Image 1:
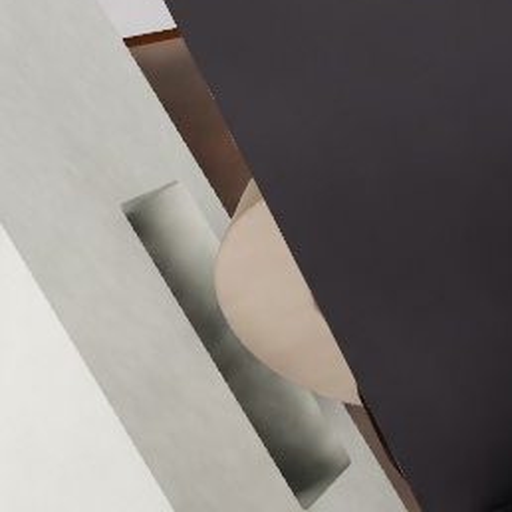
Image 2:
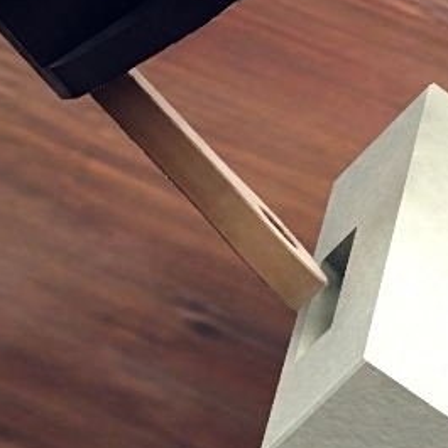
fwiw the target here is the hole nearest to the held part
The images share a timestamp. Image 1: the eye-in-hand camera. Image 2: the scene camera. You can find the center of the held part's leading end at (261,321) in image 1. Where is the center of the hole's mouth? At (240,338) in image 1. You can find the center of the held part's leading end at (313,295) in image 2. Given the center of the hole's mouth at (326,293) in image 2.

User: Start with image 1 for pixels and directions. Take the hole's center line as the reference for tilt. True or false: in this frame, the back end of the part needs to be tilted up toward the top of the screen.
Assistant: True

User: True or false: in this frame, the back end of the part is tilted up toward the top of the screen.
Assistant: False

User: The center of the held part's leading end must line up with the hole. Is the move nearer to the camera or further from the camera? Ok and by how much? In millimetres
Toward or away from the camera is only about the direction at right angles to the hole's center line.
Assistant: 2 mm nearer

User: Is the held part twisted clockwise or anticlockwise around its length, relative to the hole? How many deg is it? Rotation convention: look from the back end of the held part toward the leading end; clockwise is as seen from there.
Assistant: 27° anticlockwise

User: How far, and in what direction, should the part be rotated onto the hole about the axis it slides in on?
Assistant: 27 degrees clockwise

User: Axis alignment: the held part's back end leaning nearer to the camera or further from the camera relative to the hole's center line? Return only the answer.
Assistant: nearer

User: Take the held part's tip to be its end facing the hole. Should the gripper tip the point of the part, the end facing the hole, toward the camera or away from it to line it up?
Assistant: Toward the camera

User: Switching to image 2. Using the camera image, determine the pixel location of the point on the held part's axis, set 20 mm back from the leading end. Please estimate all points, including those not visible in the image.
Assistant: (231,208)

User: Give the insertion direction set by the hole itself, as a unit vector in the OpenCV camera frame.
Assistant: [0.78, 0.56, 0.29]

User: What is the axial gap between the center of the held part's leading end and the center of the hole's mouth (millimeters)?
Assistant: 1

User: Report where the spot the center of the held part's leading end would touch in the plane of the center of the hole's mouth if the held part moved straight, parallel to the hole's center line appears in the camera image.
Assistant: (319,300)

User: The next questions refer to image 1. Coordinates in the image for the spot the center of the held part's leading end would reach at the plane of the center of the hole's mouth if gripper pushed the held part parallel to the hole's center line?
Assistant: (248,330)

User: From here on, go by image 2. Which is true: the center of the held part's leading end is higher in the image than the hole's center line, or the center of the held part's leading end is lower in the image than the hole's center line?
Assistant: lower

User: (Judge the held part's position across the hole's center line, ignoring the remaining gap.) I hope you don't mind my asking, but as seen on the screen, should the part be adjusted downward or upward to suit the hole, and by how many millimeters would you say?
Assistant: Upward, 2 mm
